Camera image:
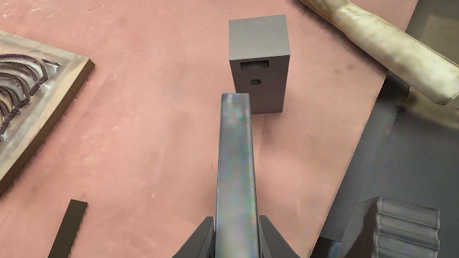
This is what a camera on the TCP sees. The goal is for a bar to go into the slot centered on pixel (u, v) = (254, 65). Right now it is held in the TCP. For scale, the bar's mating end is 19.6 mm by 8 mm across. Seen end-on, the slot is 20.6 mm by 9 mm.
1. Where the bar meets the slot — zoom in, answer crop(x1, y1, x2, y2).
crop(140, 30, 330, 220)
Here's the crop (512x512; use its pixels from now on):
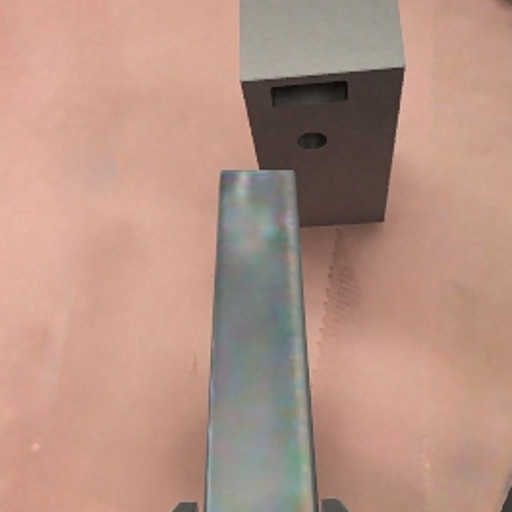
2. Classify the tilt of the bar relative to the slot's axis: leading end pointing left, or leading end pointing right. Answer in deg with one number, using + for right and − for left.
-1
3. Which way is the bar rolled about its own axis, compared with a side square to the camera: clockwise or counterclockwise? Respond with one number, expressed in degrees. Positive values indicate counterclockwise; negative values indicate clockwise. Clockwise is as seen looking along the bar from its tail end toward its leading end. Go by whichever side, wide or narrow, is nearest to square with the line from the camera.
-1
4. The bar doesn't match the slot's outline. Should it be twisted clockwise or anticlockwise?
anticlockwise
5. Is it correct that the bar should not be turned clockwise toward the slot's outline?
Yes
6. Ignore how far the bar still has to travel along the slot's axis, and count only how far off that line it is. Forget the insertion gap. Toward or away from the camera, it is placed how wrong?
Too far away from the camera
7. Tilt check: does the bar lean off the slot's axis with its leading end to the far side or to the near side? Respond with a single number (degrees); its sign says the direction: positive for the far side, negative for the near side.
20
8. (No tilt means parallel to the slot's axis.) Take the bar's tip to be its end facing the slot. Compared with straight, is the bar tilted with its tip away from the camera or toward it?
It's tilted with its tip away from the camera.
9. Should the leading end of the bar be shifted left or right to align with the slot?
right
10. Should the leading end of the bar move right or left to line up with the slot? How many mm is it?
right, 14 mm
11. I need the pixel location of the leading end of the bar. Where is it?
[257, 179]
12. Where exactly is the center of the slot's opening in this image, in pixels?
[308, 94]
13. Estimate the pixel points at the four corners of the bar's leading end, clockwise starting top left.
[219, 168], [295, 167], [294, 191], [220, 191]
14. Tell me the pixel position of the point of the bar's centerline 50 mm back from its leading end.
[259, 333]
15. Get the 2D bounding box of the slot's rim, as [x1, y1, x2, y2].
[269, 80, 348, 107]
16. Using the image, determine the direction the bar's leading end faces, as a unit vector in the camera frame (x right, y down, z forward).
[0.01, -0.74, 0.68]
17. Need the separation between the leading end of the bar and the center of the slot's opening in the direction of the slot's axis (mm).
23 mm
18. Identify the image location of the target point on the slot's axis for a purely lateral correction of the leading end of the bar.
[313, 169]
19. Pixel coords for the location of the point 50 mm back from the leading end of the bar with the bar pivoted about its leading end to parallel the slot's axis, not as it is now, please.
[260, 367]
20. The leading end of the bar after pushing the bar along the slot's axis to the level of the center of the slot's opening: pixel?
[256, 105]
